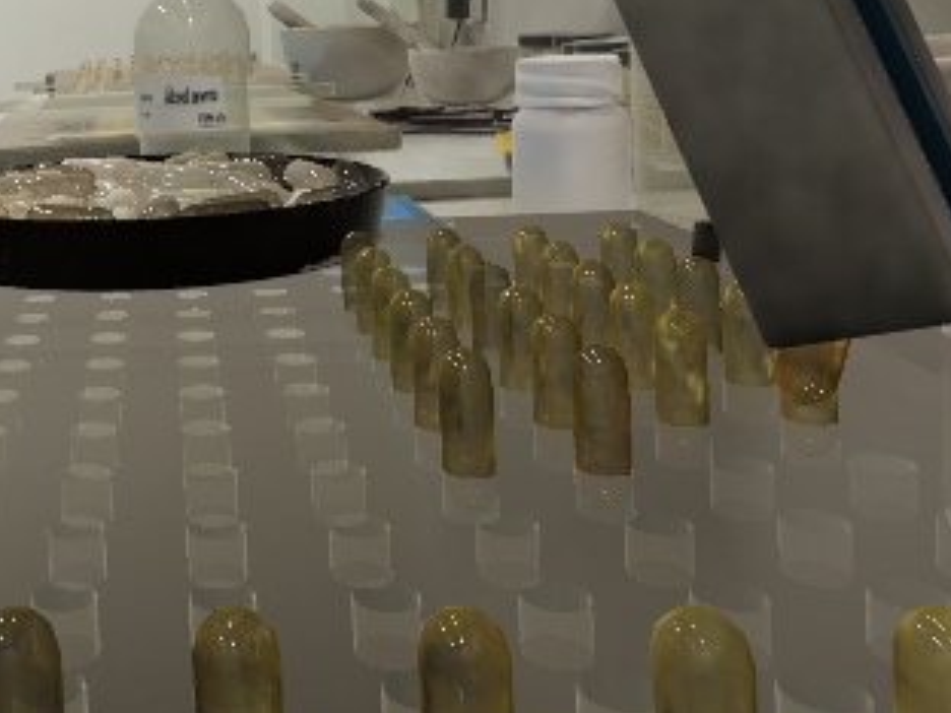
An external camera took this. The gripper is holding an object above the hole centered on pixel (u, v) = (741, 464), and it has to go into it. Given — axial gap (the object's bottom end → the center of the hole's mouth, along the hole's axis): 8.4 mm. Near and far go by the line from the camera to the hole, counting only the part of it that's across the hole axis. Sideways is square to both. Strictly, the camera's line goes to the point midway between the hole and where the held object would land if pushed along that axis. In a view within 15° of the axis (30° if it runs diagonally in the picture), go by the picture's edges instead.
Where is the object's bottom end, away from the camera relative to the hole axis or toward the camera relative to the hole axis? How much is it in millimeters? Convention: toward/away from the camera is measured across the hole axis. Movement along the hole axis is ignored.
toward, 0.7 mm

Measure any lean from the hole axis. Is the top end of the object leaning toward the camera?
Yes
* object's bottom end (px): (799, 401)
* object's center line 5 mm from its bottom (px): (809, 361)
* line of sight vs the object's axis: 68 degrees
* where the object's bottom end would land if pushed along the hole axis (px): (801, 474)
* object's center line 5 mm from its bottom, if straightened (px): (797, 358)
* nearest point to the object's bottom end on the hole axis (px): (738, 393)
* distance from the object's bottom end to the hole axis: 5.9 mm
